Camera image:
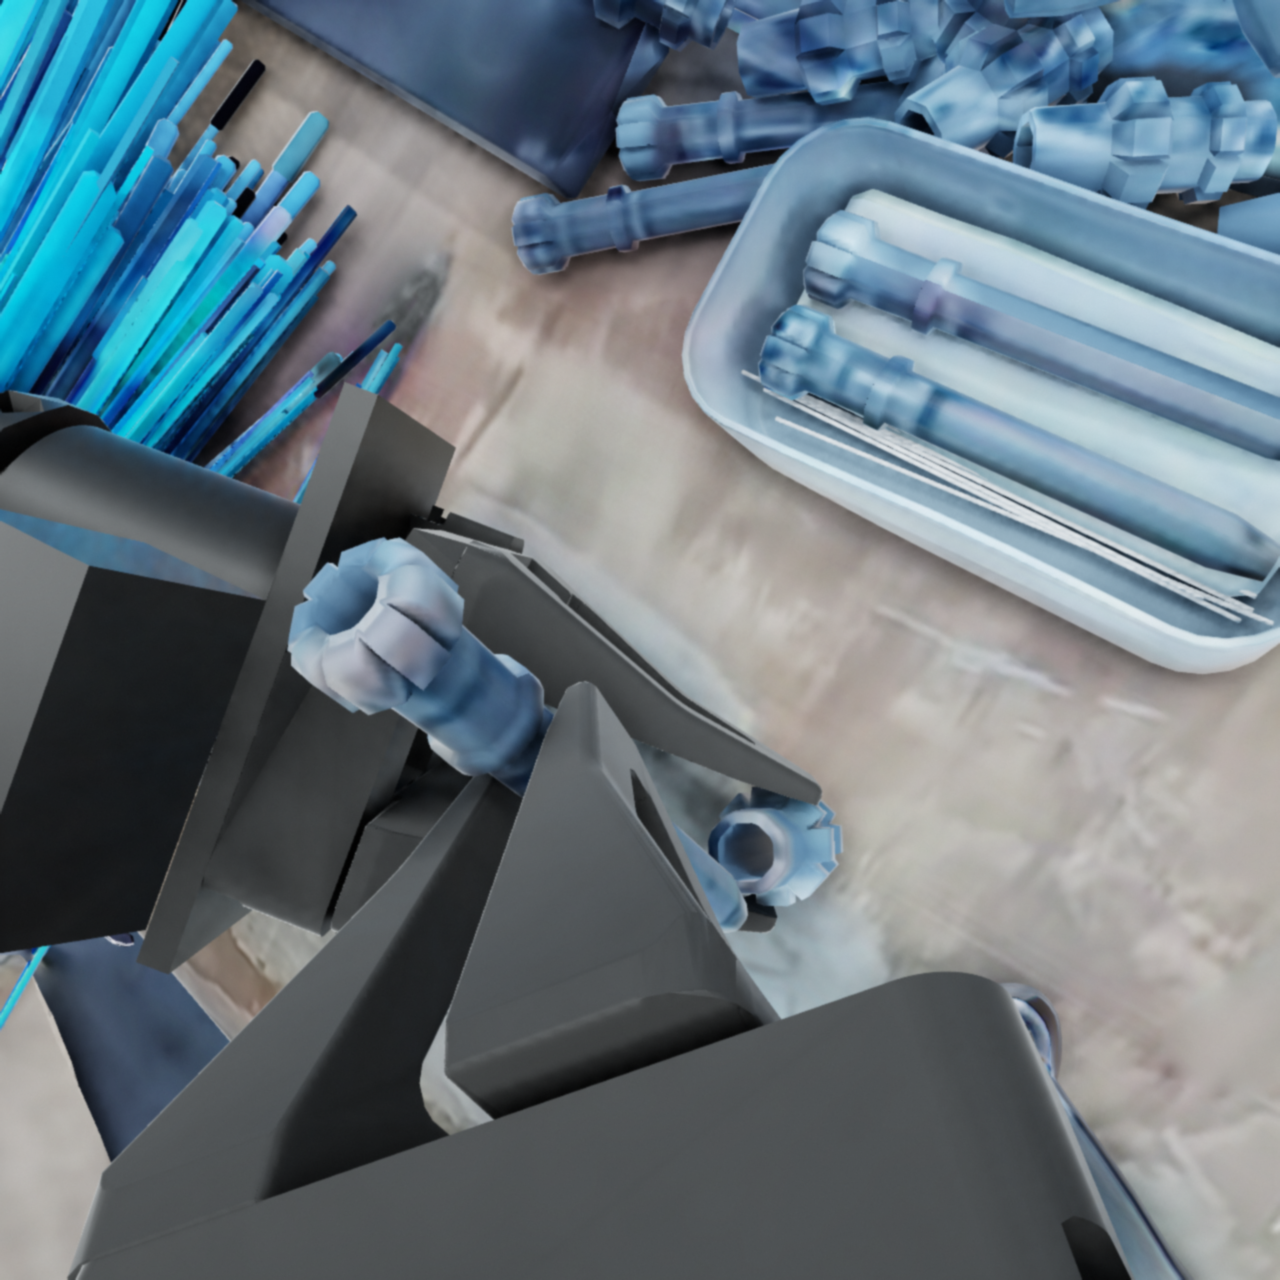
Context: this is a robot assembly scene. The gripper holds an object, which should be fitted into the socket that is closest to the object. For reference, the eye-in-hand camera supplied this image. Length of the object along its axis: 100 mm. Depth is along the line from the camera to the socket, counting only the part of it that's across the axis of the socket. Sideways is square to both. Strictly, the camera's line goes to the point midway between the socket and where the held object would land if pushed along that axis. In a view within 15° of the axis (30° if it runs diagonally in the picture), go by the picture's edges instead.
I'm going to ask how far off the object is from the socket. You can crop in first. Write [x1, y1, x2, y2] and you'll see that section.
[610, 770, 870, 1030]
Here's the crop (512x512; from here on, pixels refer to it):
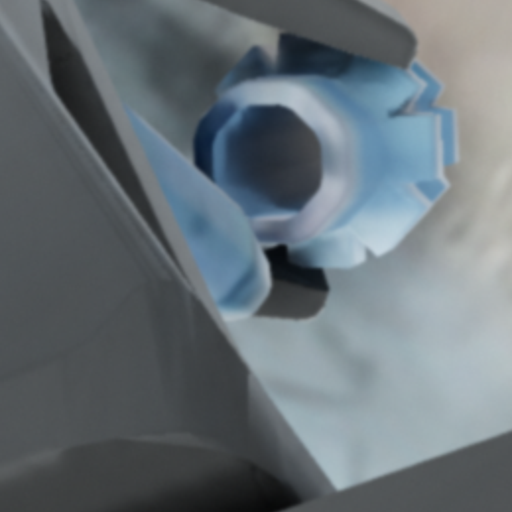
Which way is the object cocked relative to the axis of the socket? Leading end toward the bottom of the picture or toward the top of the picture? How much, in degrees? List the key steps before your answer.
Leading end at [235, 282]
10 mm back along its center line: [187, 243]
If it were straight, that would be at [196, 298]
The difference has a component of 54.8 px toward the top of the picture
At about 12.53 px/mm, that's 54.8 / 12.53 = 4.4 mm
Its back end leans asin(4.4 / 10) = 26° that way, so its leading end points toward the bottom of the picture
Answer: 26° down
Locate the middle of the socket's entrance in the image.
[266, 162]
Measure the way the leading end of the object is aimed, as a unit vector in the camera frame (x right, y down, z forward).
[0.45, 0.51, 0.73]
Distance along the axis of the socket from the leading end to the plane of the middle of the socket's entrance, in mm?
8.7 mm
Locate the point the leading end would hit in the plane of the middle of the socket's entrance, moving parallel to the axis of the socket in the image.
[265, 269]
